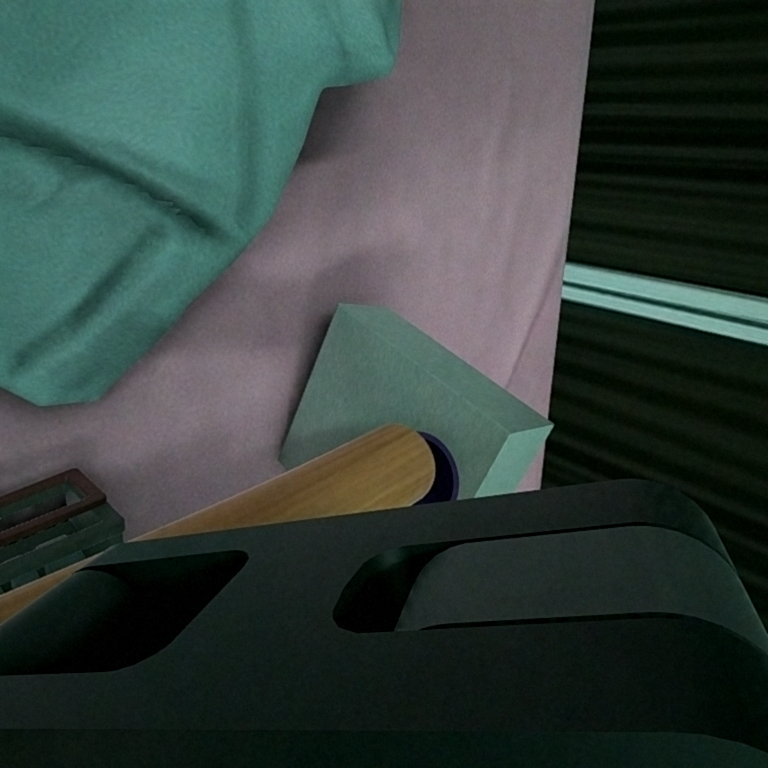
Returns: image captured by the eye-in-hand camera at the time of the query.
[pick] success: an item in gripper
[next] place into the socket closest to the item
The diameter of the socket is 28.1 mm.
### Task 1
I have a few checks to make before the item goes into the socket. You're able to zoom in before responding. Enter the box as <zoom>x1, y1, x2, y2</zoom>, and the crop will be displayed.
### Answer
<zoom>230, 250, 530, 550</zoom>
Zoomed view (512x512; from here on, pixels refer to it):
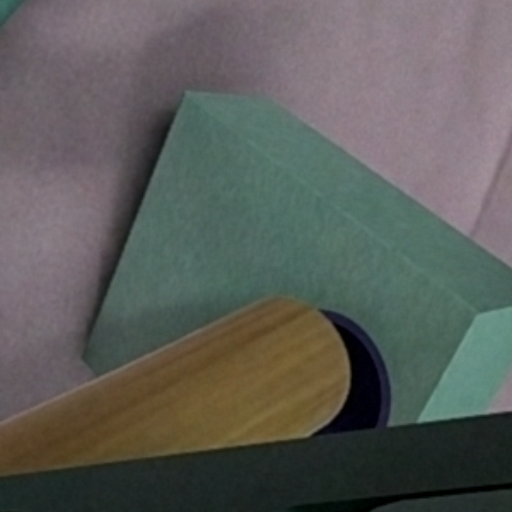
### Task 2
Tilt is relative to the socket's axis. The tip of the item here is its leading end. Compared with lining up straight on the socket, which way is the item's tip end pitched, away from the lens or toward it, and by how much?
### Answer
Away from the lens, 6.7°
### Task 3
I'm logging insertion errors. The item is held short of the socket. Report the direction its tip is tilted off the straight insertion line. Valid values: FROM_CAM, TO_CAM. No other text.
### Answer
FROM_CAM
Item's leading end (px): (291, 361)
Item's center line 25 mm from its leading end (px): (220, 402)
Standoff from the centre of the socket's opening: 14.2 mm
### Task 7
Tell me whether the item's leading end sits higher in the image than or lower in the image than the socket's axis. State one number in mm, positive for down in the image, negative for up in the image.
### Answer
-6.7
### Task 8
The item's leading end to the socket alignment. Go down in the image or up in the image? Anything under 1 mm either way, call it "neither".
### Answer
Down
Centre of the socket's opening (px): (325, 388)
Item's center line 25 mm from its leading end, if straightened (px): (201, 382)
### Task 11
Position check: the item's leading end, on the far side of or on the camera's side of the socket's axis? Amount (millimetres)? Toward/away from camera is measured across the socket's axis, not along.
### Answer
5.1 mm to the camera's side
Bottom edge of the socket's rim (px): (342, 455)
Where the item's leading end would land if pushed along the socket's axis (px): (335, 351)
